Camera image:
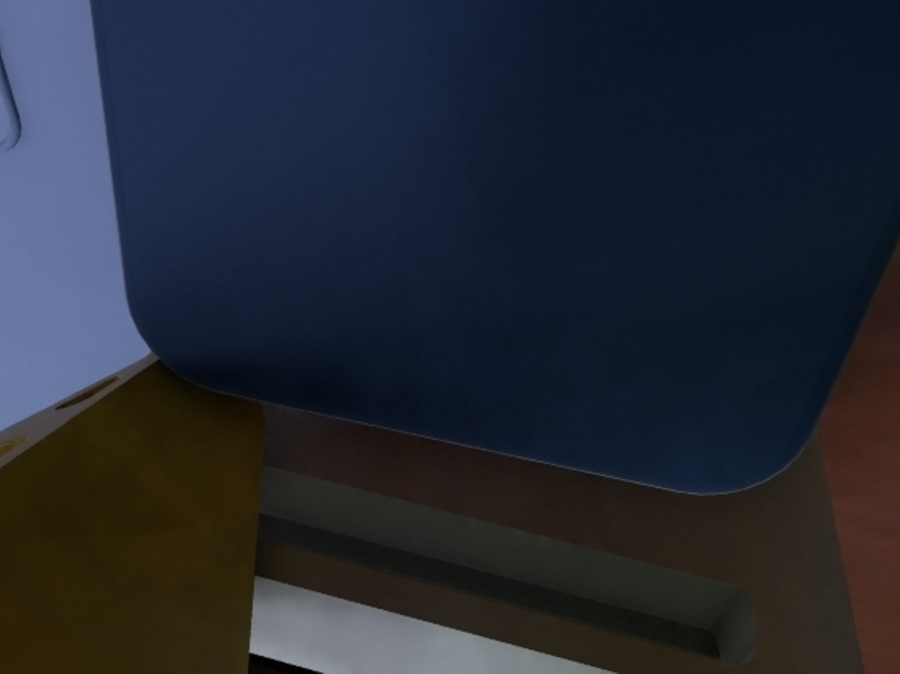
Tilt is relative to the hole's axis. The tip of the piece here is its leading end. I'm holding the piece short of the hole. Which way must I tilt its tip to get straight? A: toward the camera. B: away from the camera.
B
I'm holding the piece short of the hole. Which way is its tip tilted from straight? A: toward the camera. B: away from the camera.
A
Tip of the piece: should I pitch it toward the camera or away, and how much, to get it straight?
Away, 12°
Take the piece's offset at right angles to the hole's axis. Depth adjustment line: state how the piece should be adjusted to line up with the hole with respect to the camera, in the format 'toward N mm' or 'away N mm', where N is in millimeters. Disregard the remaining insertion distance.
toward 2.1 mm
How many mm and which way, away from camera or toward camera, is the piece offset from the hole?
2.1 mm away from the camera.
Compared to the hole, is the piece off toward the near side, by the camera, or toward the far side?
Toward the far side, 2.1 mm.
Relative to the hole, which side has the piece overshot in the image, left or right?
Left
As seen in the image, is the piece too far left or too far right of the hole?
Too far left
